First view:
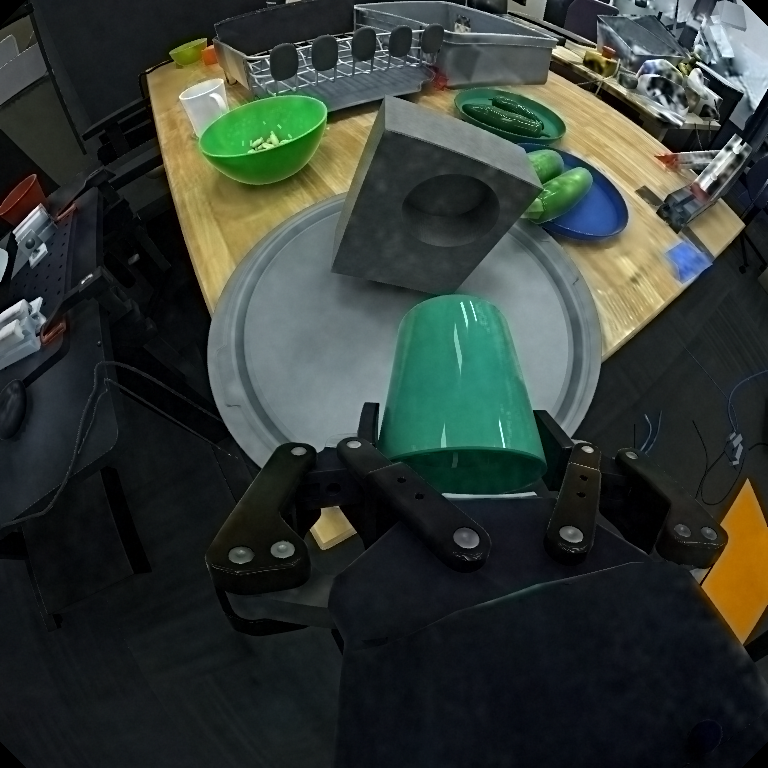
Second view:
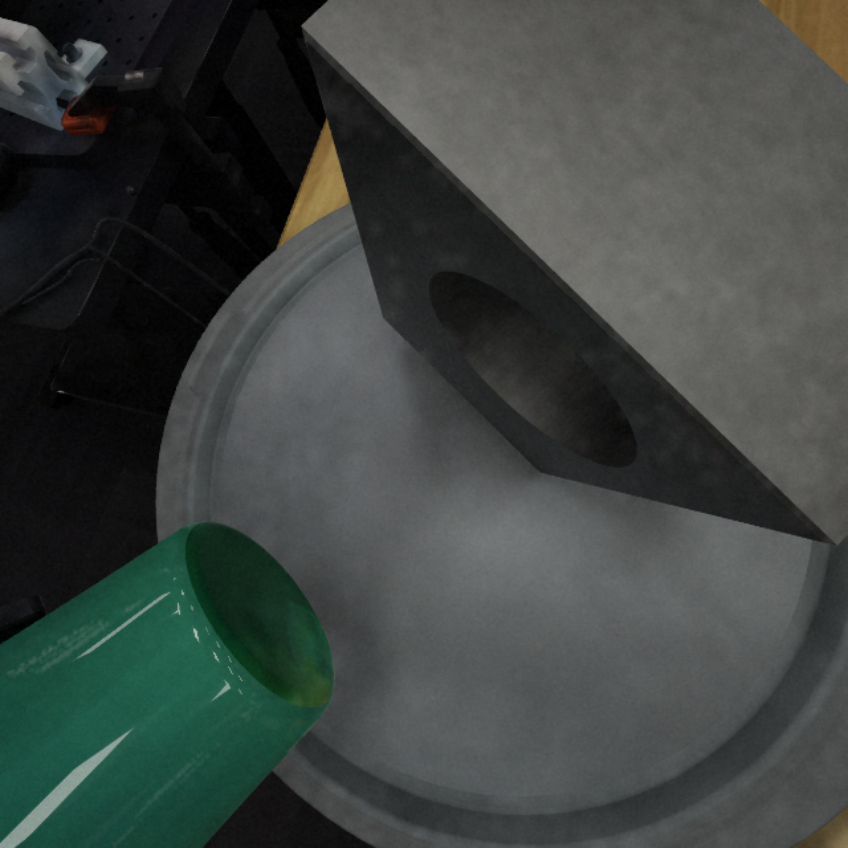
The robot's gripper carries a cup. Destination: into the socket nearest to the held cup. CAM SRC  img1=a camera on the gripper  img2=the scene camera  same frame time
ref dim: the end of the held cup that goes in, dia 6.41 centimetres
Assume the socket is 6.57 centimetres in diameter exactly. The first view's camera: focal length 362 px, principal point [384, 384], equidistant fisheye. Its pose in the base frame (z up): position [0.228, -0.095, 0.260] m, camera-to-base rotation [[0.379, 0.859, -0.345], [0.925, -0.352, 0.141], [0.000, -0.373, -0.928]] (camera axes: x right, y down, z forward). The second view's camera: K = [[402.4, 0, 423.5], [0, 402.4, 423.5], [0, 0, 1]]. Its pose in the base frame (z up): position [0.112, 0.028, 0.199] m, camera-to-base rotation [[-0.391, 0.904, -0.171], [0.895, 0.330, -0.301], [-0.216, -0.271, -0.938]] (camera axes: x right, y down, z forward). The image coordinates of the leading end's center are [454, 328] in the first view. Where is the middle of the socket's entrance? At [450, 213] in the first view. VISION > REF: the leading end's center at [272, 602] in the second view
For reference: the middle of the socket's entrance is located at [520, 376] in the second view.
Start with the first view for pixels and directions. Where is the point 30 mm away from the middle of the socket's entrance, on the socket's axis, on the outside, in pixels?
[456, 245]

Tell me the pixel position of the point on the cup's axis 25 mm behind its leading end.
[456, 367]

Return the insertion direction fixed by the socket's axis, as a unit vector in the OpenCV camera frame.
[0.00, -0.93, 0.37]

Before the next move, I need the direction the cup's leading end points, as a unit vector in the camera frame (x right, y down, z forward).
[0.07, -0.87, 0.49]

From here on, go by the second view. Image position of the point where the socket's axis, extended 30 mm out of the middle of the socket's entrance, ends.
[437, 460]

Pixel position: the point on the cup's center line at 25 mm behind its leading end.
[190, 669]

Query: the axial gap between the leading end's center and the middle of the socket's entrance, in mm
86.8

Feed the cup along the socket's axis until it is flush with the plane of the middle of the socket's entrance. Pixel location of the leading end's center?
[502, 368]

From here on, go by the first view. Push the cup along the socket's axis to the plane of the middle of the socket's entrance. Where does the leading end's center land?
[440, 217]

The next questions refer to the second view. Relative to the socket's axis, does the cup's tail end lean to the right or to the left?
left

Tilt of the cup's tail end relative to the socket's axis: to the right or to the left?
left

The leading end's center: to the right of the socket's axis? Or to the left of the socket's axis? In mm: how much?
4.7 mm left

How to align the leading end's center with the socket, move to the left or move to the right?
right

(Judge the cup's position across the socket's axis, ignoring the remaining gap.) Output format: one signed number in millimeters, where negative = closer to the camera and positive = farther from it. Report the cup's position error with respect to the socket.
6.1

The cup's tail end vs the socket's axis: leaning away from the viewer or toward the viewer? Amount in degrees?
6.3 degrees toward

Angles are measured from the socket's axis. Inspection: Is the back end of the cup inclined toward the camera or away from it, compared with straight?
The back end is inclined 6.3° toward the camera.
